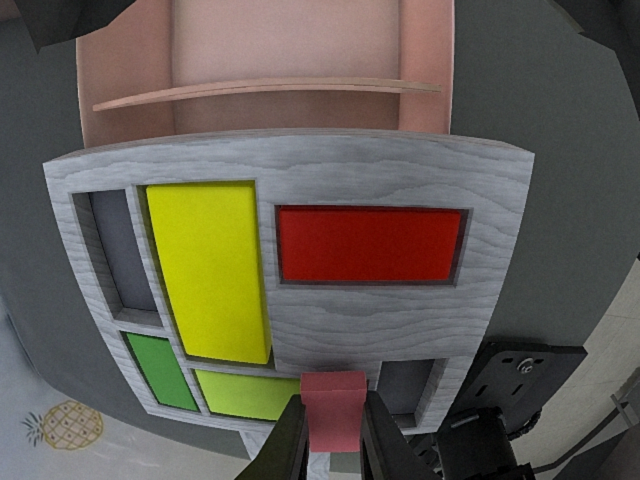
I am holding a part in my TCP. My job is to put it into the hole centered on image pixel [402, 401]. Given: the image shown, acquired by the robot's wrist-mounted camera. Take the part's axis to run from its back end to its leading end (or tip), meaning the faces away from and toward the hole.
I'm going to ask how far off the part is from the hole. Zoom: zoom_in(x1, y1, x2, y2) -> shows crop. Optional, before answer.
zoom_in(130, 160, 450, 480)
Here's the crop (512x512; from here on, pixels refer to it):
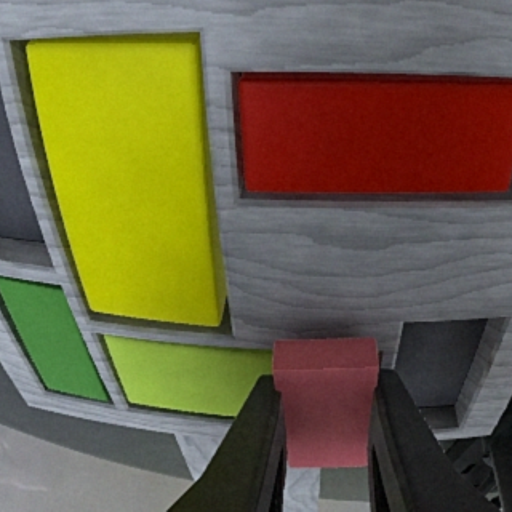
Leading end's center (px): (326, 398)
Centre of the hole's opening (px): (436, 386)
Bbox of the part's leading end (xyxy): [273, 334, 376, 443]
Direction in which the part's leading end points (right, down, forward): [0.02, -0.44, 0.90]
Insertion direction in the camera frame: [0.03, -0.44, 0.90]
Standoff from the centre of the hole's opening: 3.2 mm
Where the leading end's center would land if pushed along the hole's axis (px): (326, 386)

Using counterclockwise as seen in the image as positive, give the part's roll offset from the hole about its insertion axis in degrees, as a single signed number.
3

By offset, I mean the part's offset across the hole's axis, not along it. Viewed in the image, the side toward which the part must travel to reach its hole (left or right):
Right

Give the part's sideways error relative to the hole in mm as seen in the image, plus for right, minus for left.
-24.3 mm

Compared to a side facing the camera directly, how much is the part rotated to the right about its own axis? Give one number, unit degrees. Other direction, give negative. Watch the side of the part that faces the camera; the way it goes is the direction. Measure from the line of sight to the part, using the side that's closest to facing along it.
0

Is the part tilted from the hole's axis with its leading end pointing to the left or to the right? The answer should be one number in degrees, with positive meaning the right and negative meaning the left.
-1

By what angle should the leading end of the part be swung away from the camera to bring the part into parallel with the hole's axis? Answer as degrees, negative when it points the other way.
0

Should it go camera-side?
No.

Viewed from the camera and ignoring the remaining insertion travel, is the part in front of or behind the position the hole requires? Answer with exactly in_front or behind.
in_front

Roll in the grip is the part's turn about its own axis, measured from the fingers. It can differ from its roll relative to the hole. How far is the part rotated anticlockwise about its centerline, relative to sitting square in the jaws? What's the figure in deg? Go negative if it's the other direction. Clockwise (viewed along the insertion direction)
1
